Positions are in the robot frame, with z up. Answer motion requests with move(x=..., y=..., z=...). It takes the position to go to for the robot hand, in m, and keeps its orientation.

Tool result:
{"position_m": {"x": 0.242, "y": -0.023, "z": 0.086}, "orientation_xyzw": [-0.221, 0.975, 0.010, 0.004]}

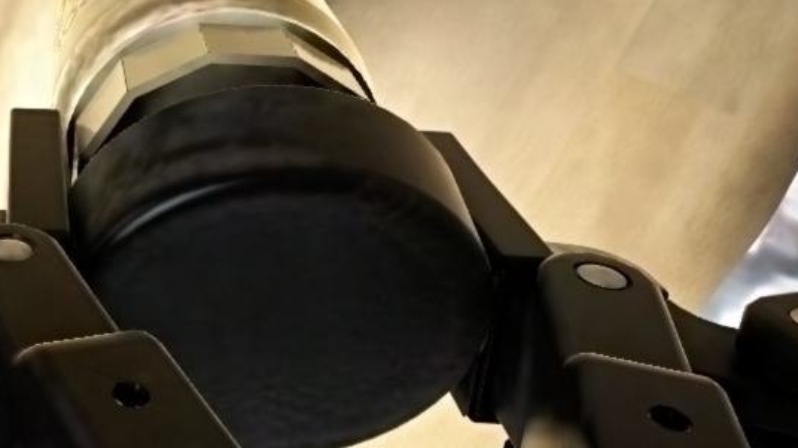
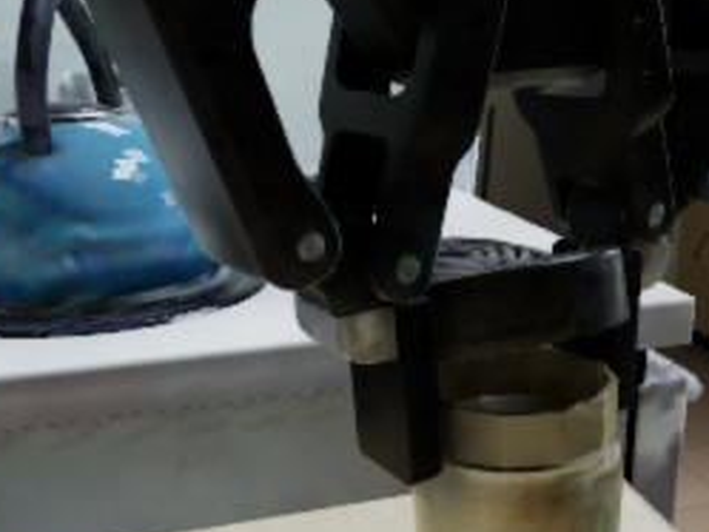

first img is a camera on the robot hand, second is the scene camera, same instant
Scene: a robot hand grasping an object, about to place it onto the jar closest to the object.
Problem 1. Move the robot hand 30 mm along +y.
move(x=0.242, y=0.007, z=0.086)
